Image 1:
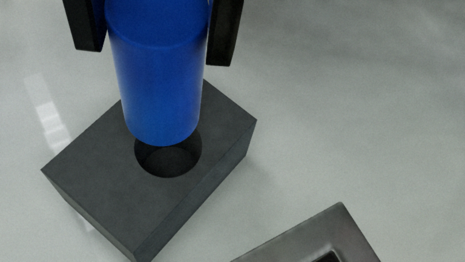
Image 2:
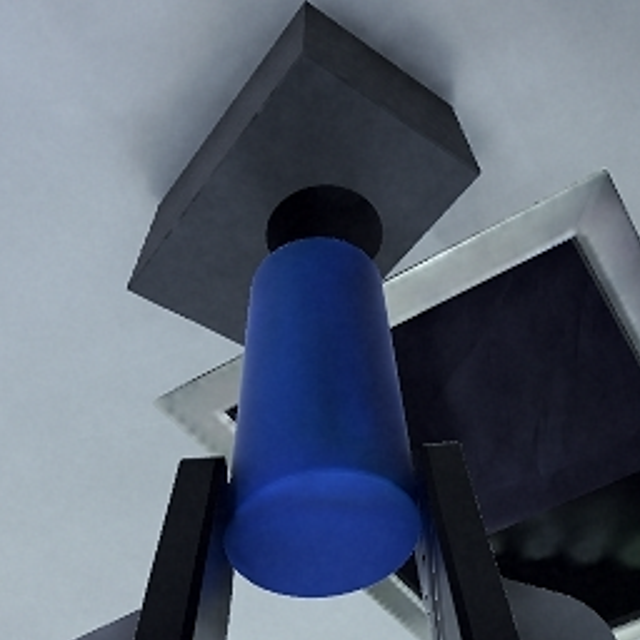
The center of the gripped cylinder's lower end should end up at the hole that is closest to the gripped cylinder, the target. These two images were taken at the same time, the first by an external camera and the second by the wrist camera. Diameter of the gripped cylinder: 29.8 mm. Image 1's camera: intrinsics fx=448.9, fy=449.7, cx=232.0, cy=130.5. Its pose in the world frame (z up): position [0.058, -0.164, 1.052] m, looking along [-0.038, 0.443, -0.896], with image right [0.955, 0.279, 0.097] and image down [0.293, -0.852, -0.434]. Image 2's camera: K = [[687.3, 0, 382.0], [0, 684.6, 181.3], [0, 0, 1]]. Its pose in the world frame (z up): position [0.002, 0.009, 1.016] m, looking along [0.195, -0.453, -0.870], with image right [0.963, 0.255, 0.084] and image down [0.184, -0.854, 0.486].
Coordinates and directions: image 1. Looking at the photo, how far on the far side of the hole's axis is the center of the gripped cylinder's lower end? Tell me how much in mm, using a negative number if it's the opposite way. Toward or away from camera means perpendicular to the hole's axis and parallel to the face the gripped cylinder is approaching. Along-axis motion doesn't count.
+2.6
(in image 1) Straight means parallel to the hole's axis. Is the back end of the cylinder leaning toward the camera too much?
No
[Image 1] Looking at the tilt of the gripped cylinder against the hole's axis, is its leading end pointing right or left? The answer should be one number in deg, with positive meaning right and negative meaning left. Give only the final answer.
-1.5
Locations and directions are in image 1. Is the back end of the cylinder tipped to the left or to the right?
right
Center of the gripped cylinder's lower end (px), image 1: (162, 113)
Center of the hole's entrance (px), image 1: (168, 145)
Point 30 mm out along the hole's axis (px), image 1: (166, 114)
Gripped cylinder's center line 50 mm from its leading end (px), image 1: (159, 31)
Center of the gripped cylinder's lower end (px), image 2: (317, 291)
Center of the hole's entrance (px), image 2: (324, 235)
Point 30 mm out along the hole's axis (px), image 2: (326, 310)
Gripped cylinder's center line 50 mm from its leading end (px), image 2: (323, 476)
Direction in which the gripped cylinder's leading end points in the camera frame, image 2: [-0.10, -0.46, 0.88]
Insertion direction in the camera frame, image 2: [-0.08, -0.49, 0.87]
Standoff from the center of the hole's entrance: 26.3 mm
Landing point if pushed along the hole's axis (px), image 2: (317, 228)
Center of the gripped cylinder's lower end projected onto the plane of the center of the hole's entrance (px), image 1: (164, 140)
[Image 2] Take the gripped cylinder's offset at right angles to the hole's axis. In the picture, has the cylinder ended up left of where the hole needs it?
Yes
